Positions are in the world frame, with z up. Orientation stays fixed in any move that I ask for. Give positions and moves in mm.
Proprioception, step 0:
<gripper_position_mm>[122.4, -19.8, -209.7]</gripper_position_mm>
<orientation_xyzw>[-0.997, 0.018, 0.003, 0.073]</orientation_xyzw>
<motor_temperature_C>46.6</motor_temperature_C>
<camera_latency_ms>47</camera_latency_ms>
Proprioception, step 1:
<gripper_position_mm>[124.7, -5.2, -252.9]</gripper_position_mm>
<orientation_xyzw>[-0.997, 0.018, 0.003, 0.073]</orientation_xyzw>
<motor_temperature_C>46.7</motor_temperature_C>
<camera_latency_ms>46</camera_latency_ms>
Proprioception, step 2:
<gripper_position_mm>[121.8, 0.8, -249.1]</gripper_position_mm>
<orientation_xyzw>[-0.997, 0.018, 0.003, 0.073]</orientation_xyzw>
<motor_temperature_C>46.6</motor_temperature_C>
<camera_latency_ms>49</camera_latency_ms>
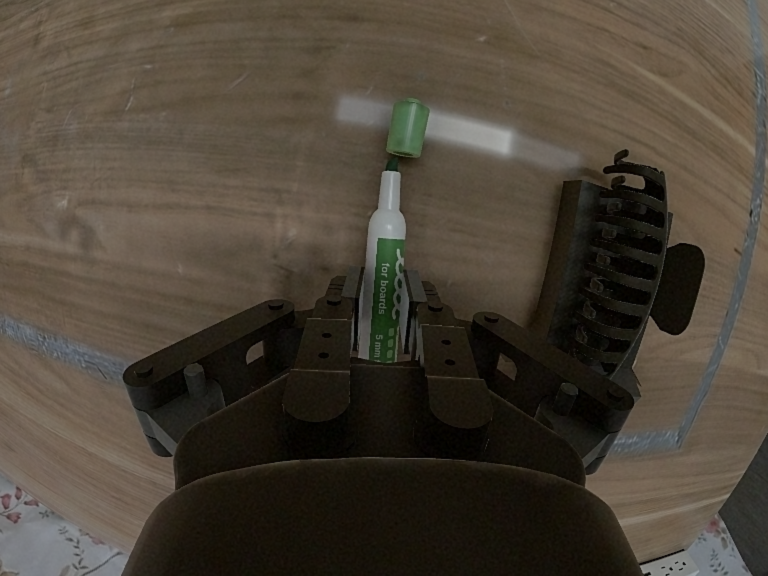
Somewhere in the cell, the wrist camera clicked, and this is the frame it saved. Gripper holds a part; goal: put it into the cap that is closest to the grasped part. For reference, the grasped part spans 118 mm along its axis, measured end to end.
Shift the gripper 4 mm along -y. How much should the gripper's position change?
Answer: [0.0, -4.0, 0.0]

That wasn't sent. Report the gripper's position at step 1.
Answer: [124.7, -5.2, -252.9]
